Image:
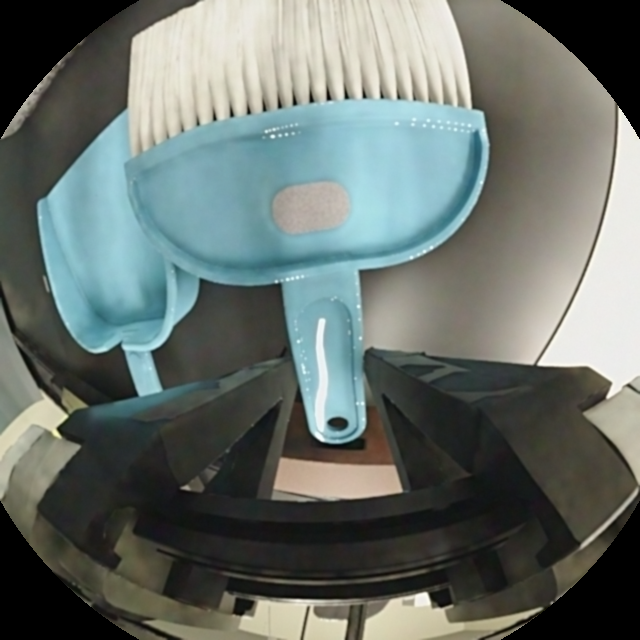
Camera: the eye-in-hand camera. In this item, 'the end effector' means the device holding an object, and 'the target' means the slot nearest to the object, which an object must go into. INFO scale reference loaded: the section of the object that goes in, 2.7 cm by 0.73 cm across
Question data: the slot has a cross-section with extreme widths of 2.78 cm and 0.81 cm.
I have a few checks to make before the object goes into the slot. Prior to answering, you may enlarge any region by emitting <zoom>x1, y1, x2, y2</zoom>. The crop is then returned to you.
<zoom>210, 260, 470, 520</zoom>
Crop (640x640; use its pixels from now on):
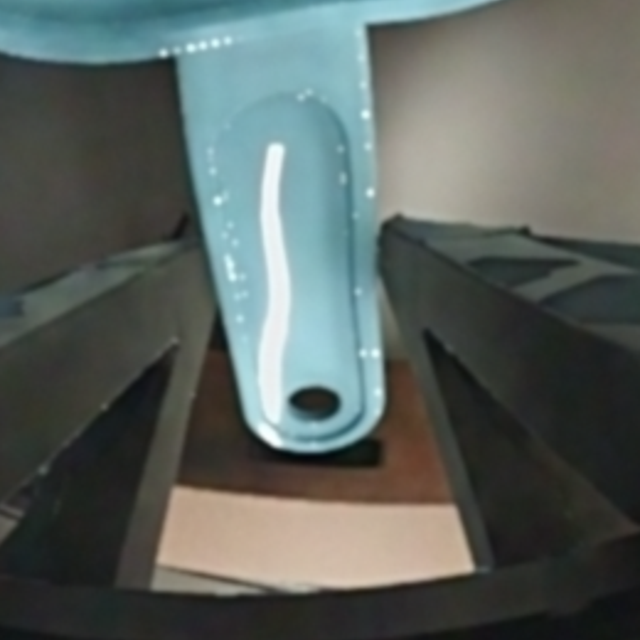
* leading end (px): [316, 440]
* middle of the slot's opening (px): [317, 451]
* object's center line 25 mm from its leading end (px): [308, 357]
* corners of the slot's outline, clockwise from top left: [257, 431], [382, 438], [380, 469], [251, 461]
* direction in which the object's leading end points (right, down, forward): [0.10, 0.90, 0.43]
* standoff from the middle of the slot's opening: 7.0 mm
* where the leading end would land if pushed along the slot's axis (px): [317, 457]
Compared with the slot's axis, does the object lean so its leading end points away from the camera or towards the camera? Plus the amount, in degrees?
4° towards
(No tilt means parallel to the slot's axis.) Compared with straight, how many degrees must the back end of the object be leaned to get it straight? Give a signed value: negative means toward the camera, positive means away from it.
-4°
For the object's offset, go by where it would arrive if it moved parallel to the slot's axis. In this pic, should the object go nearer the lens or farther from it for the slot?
Farther
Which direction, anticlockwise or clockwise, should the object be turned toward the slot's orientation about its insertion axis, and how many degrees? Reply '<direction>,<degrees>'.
clockwise,9
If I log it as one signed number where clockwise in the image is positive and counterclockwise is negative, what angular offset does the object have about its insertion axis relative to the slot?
-9°
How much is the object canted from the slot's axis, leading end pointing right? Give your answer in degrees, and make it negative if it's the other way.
1
